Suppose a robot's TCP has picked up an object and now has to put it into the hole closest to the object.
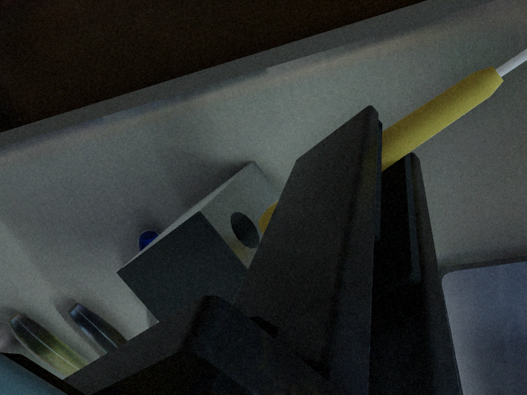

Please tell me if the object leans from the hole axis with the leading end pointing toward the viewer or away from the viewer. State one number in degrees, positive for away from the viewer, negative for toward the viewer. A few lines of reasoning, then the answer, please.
If it were straight, the object would be seen about 61° from end-on
It's seen about 54° from end-on
Its back end leans 61 - 54 = 7° toward the viewer, so its leading end points away from the viewer
So: 7

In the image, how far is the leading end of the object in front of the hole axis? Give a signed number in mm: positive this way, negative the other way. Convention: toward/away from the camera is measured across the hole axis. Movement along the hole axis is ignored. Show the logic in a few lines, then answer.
Leading end at (264, 229), hole at (245, 229)
Gap along the axis ≈ 4.2 mm
Pushed straight in, it lands at (255, 235)
Its miss has a component of 5.7 px away from the viewer
Scale that way ≈ 1.45 px/mm
Offset = 5.7 / 1.45 = 3.9 mm
So: -3.9
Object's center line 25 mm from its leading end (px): (316, 194)
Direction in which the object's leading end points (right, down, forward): [-0.67, 0.49, 0.55]
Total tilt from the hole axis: 7°
